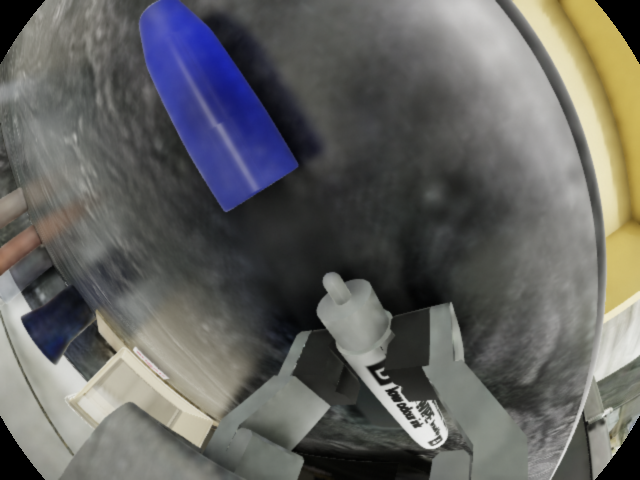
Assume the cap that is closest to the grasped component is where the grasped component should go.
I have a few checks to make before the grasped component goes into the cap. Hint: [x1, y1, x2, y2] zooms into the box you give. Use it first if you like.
[80, 90, 420, 430]
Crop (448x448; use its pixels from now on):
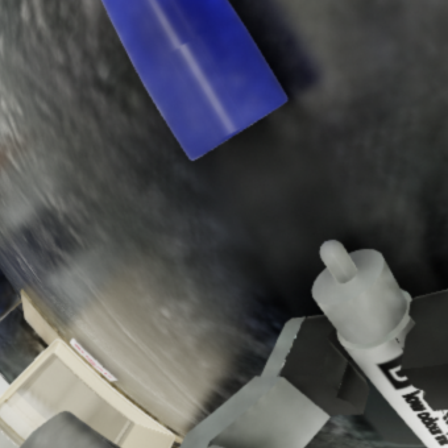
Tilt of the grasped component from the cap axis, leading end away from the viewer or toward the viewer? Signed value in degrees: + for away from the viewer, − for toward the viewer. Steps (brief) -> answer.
Leading end at (326, 242)
50 mm back along its center line: (425, 395)
If it were straight, that would be at (422, 392)
The difference has a component of 3.9 px toward the viewer
At about 3.18 px/mm, that's 3.9 / 3.18 = 1.2 mm
Its rear end leans asin(1.2 / 50) = 1° that way, so its leading end points away from the viewer
=> 1
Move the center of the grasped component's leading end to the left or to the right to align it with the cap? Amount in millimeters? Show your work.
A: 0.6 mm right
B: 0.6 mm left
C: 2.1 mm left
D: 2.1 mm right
Leading end at (326, 242), cap at (239, 130)
Gap along the axis ≈ 22.1 mm
Pushed straight in, it lands at (251, 123)
Its miss has a component of 13.9 px to the right
Scale that way ≈ 6.68 px/mm
Offset = 13.9 / 6.68 = 2.1 mm
=> C
